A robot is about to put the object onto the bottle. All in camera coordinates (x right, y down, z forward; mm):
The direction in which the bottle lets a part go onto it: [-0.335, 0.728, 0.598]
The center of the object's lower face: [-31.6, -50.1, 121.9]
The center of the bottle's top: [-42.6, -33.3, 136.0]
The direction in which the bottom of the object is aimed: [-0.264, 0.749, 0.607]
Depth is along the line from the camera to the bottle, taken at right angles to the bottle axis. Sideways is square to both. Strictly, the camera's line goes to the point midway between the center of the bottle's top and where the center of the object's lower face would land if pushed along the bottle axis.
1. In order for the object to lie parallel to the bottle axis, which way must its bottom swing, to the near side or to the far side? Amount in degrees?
1 deg to the far side
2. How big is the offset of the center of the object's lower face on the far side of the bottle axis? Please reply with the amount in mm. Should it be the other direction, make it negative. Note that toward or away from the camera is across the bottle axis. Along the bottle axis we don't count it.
-1
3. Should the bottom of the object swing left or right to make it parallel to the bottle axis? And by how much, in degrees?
4 deg left
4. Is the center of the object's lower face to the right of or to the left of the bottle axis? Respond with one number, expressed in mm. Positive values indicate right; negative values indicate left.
+3
